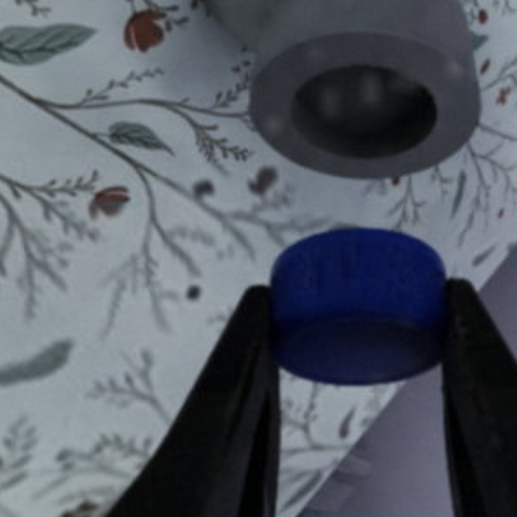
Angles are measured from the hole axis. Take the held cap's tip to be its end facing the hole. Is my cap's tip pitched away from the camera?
Yes.

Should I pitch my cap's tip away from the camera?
No.

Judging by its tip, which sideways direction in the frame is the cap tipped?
Left

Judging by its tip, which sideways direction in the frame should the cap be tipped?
Right

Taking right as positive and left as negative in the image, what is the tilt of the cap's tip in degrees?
-3.6°
